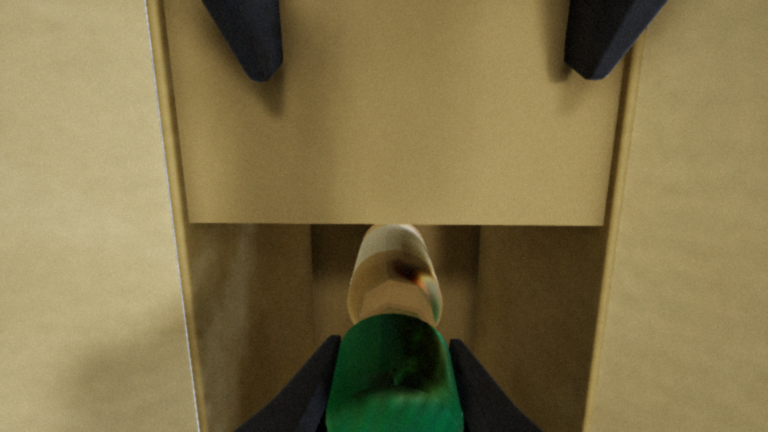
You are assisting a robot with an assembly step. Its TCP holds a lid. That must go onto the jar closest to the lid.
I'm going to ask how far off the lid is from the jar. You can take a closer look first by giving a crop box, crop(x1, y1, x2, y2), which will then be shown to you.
crop(260, 222, 470, 432)
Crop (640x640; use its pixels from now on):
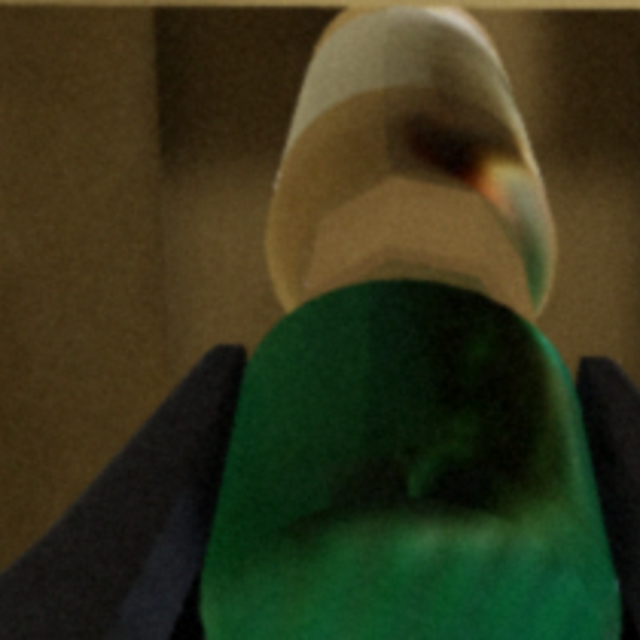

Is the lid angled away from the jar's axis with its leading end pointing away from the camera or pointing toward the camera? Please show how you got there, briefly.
Leading end at (408, 420)
20 mm back along its center line: (404, 607)
If it were straight, that would be at (405, 577)
The difference has a component of 31.7 px away from the camera
At about 11.35 px/mm, that's 31.7 / 11.35 = 2.8 mm
Its tail end leans asin(2.8 / 20) = 8° that way, so its leading end points toward the camera
Answer: toward

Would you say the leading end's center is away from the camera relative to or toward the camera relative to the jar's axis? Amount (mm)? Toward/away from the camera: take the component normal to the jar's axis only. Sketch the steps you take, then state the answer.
Leading end at (408, 420), jar at (412, 363)
Gap along the axis ≈ 12.4 mm
Pushed straight on, it lands at (409, 349)
Its miss has a component of 14.5 px toward the camera
Scale that way ≈ 8.71 px/mm
Offset = 14.5 / 8.71 = 1.7 mm
Answer: toward, 1.7 mm
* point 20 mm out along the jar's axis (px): (410, 489)
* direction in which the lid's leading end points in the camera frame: [0.04, -0.35, 0.94]
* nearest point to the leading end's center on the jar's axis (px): (411, 436)
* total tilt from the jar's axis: 8°
